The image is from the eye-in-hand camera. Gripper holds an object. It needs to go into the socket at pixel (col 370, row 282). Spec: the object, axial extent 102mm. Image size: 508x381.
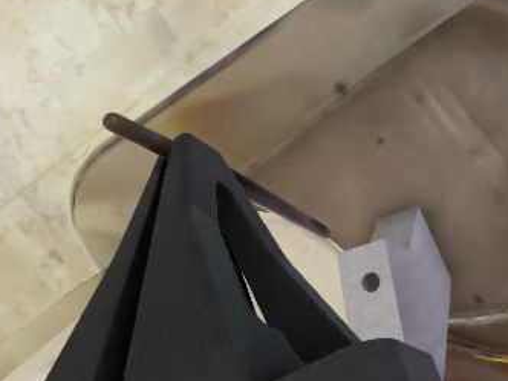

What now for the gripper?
Shift the object 9 mm down in the image and 14 mm closer to the camera. Then slide it straight in.
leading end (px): (327, 233)
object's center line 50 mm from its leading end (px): (243, 190)
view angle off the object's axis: 32°
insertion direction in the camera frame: [0.50, 0.39, 0.77]
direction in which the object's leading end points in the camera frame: [0.47, 0.41, 0.78]
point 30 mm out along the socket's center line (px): (327, 265)
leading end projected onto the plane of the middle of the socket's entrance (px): (349, 244)
